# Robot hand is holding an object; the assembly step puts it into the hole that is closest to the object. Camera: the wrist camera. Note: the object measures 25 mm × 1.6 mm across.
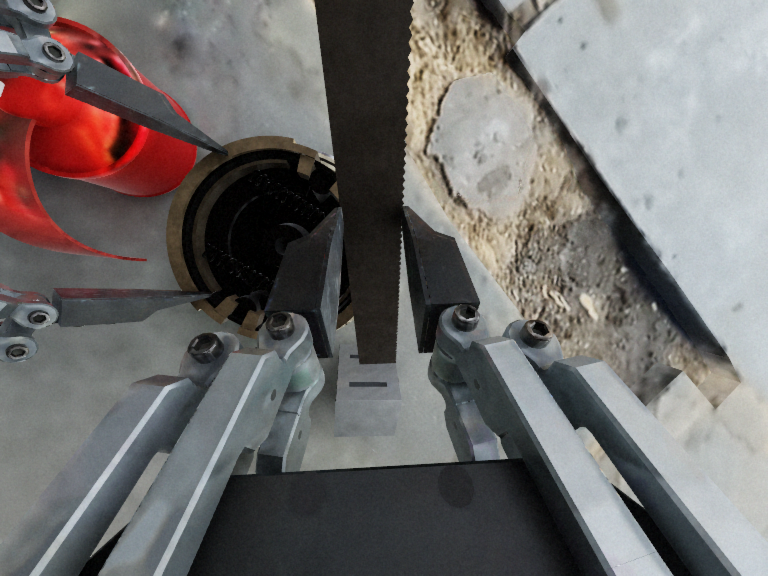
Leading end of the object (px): [377, 362]
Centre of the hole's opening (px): [368, 384]
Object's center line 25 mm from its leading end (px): [377, 341]
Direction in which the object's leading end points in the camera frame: [0.00, 0.73, 0.69]
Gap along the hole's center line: 23.9 mm
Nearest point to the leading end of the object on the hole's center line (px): [371, 361]
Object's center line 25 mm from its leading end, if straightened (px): [382, 334]
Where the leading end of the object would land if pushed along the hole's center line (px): [374, 386]
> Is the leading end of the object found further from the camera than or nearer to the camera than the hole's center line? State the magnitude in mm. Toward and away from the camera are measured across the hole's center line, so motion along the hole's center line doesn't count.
0.8 mm nearer
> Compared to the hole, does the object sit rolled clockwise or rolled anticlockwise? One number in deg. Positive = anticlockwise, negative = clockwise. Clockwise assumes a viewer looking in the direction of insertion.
-2
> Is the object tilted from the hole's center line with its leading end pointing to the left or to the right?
Right
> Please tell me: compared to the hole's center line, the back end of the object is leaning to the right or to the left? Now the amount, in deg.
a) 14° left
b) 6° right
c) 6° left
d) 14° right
c
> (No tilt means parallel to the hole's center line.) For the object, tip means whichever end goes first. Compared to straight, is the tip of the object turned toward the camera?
No
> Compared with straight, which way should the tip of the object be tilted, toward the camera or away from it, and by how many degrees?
Toward the camera, 13°
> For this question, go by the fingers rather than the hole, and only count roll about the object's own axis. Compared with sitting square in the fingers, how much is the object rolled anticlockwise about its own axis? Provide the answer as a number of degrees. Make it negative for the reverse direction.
0
